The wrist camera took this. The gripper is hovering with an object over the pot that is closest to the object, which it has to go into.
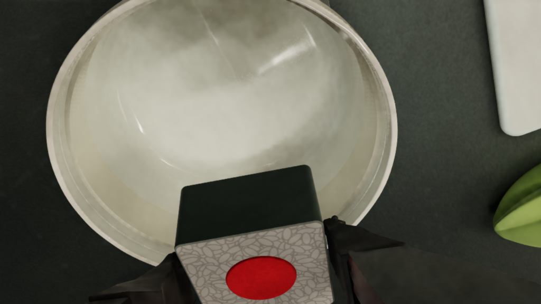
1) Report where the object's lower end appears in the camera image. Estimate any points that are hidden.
x=256, y=216

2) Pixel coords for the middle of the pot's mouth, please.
x=228, y=159

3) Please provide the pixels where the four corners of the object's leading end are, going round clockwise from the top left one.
x=179, y=184, x=309, y=159, x=322, y=243, x=213, y=263

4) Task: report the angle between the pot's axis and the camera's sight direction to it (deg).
33

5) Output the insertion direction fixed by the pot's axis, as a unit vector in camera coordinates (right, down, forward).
[-0.08, -0.54, 0.84]

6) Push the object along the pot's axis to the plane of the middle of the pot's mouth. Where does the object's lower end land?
x=253, y=173

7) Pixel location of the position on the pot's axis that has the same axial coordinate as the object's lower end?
x=227, y=202

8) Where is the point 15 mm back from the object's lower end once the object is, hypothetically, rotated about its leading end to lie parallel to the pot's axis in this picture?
x=259, y=252

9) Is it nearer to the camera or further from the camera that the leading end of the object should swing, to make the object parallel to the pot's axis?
further

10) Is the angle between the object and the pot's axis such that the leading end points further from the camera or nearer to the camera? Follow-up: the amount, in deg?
7° nearer

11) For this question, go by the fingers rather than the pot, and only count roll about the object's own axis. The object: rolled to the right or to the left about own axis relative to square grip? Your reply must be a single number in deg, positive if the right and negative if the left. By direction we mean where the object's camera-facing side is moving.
+1

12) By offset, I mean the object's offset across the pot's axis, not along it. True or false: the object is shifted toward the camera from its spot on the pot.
False

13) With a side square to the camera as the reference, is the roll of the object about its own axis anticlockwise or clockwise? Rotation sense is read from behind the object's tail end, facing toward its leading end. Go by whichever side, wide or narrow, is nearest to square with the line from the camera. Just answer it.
anticlockwise

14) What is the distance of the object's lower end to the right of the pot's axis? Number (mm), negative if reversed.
+9

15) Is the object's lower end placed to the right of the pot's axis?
yes
